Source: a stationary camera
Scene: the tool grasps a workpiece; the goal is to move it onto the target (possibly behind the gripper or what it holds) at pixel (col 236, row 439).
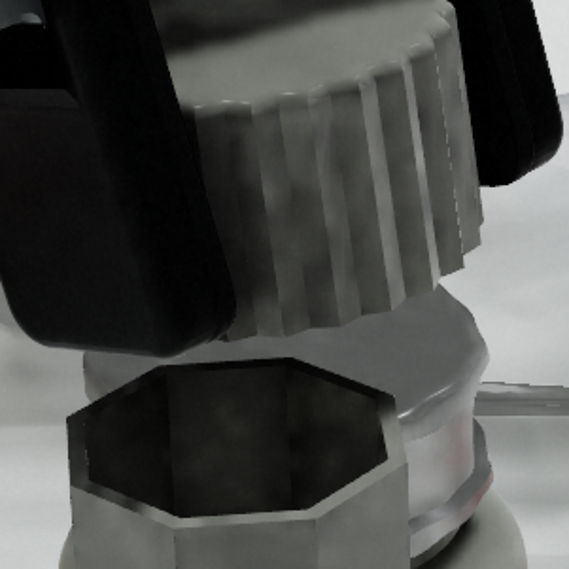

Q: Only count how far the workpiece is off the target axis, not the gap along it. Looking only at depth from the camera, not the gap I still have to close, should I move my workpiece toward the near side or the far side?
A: Toward the near side.

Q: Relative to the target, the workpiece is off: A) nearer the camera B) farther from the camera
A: B

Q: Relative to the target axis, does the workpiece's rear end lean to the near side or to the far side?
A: Far side

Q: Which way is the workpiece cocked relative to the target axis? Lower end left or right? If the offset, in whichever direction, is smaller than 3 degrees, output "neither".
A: Right

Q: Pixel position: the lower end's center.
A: (277, 249)

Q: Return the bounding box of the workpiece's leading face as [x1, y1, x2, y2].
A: [70, 165, 484, 342]

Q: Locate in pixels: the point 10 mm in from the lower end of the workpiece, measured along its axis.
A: (260, 133)

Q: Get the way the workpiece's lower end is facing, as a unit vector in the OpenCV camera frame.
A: [0.12, 0.87, 0.47]

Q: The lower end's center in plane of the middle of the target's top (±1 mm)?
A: No

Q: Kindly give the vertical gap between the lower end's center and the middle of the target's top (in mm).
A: 8

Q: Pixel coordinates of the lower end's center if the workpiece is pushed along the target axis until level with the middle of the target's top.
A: (281, 342)

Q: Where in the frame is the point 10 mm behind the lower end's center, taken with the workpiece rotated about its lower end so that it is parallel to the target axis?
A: (272, 134)
